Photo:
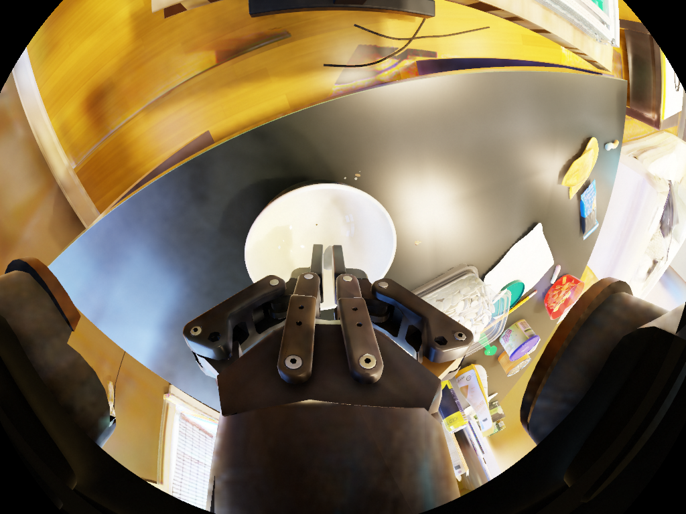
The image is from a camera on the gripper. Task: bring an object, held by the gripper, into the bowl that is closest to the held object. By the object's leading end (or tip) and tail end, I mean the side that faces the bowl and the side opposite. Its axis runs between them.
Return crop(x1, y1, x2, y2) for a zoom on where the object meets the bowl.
crop(160, 70, 440, 350)
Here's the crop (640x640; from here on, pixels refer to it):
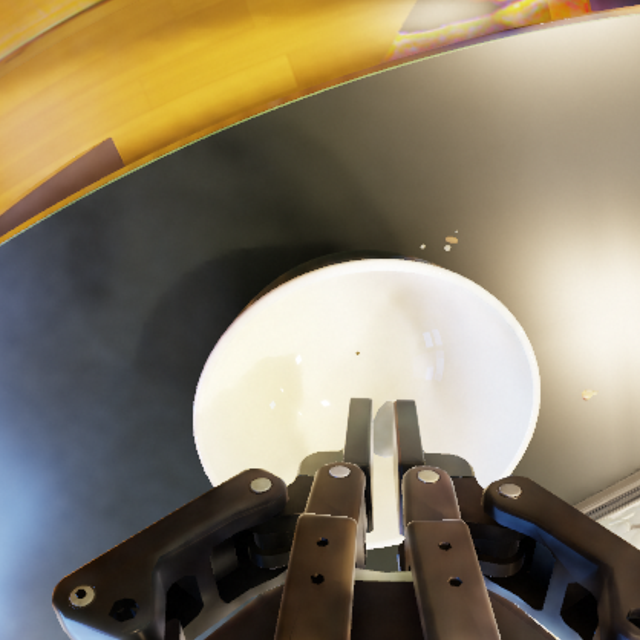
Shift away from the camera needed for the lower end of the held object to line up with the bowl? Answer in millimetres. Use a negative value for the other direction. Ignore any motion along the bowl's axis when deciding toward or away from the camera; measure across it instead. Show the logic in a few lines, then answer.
Leading end at x=388, y=426, bowl at x=373, y=430
Gap along the axis ≈ 8.1 mm
Pushed straight in, it lands at x=383, y=411
Its miss has a component of 16.0 px toward the camera
Scale that way ≈ 2.5 px/mm
Offset = 16.0 / 2.5 = 6.4 mm
So: 6.4
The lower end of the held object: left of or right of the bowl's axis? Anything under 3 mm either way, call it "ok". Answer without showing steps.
right
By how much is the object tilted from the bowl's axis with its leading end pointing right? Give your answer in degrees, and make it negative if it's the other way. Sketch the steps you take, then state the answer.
Leading end at x=388, y=426
10 mm back along its center line: x=391, y=445
If it were straight, that would be at x=394, y=447
The difference has a component of 2.3 px left
At about 3.45 px/mm, that's 2.3 / 3.45 = 0.7 mm
Its tail end leans asin(0.7 / 10) = 4° that way, so its leading end points right
So: 4
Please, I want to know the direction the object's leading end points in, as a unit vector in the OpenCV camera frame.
[-0.13, -0.54, 0.83]
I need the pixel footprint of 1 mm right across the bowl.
3.1
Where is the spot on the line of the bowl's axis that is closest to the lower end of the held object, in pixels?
x=377, y=446
